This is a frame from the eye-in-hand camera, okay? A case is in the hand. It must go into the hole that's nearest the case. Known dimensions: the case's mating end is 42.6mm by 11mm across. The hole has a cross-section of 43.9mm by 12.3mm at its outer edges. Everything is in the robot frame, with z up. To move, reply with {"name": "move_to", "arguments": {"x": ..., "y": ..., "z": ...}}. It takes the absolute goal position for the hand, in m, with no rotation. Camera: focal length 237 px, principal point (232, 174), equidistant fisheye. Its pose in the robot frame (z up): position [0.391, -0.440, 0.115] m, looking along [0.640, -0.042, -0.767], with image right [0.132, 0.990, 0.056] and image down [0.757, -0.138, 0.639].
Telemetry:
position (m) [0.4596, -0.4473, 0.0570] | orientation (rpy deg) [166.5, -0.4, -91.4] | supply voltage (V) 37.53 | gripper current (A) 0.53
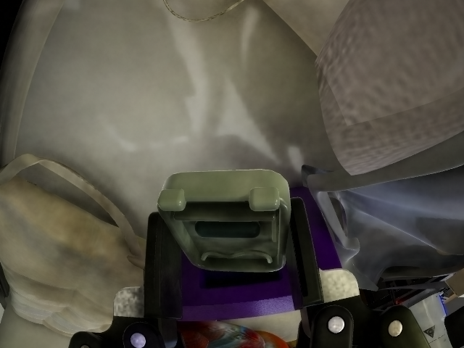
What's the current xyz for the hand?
[0.4596, -0.4473, 0.0570]
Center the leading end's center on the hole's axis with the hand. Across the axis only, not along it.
{"name": "move_to", "arguments": {"x": 0.4596, "y": -0.4489, "z": 0.0568}}
